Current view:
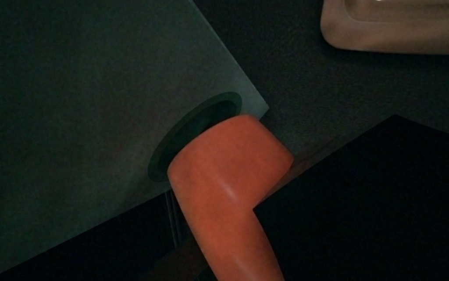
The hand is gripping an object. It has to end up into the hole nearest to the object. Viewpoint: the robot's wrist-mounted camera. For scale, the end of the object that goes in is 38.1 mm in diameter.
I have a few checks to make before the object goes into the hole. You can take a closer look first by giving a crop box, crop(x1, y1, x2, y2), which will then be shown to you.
crop(110, 31, 360, 281)
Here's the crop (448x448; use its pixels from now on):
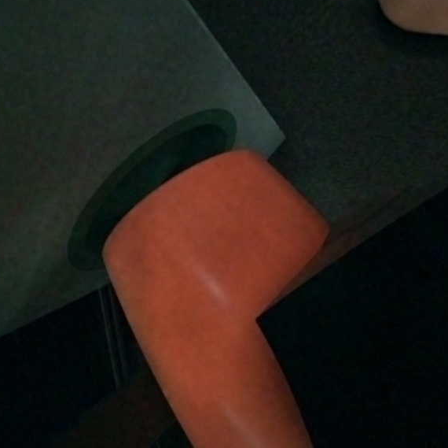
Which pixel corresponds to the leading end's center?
(187, 211)
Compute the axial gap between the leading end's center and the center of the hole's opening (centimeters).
0.82 cm
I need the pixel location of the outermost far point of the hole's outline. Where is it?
(182, 213)
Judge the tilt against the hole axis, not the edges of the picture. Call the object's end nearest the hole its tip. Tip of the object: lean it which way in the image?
Left
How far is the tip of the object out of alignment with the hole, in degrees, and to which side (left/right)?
10 degrees, right
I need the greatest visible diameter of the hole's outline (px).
184 px
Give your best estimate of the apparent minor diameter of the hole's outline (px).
67 px
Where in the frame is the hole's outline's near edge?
(134, 166)
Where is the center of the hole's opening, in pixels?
(165, 197)
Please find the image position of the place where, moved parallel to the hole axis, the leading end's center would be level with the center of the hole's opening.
(160, 184)
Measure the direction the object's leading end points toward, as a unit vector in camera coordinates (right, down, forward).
[-0.56, -0.77, 0.31]
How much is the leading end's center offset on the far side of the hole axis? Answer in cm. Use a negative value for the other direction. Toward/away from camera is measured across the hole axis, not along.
-0.76
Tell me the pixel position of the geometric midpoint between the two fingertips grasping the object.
(288, 269)
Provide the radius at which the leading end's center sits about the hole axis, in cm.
0.77 cm
